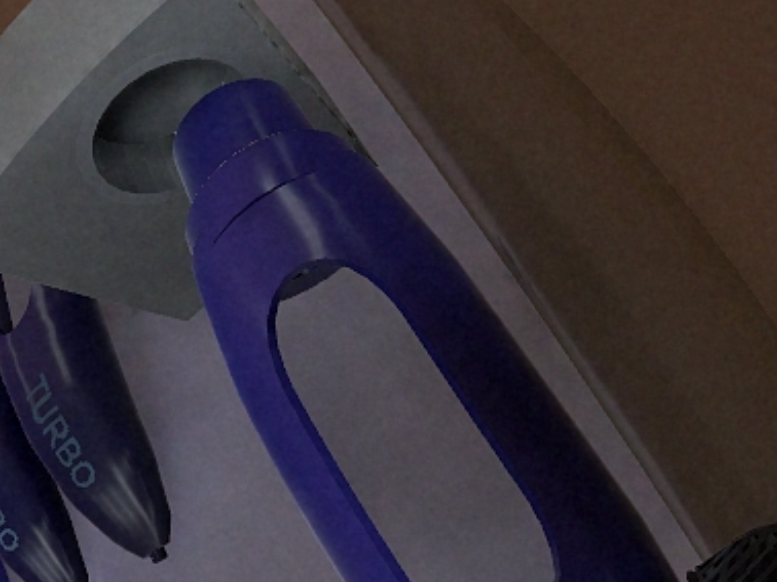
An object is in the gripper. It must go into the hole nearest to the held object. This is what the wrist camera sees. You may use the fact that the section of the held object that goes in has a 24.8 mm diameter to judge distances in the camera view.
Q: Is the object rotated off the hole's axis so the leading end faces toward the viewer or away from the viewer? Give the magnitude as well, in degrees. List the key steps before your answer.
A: Leading end at [233, 129]
50 mm back along its center line: [361, 350]
If it were straight, that would be at [361, 352]
The difference has a component of 2.0 px toward the viewer
At about 2.09 px/mm, that's 2.0 / 2.09 = 1.0 mm
Its back end leans asin(1.0 / 50) = 1° that way, so its leading end points away from the viewer
Final answer: Away, 1°
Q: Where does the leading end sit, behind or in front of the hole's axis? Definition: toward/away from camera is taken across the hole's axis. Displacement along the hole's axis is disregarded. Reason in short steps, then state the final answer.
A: Leading end at [233, 129], hole at [174, 130]
Gap along the axis ≈ 2.7 mm
Pushed straight in, it lands at [228, 120]
Its miss has a component of 17.4 px away from the viewer
Scale that way ≈ 3.68 px/mm
Offset = 17.4 / 3.68 = 4.7 mm
Final answer: Behind
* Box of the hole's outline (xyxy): [92, 58, 253, 194]
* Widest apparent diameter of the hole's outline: 175 px
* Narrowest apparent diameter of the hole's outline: 118 px
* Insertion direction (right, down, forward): [-0.56, -0.82, 0.13]
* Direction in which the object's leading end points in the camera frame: [-0.56, -0.81, 0.15]
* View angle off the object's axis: 46°
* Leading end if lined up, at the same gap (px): [178, 140]
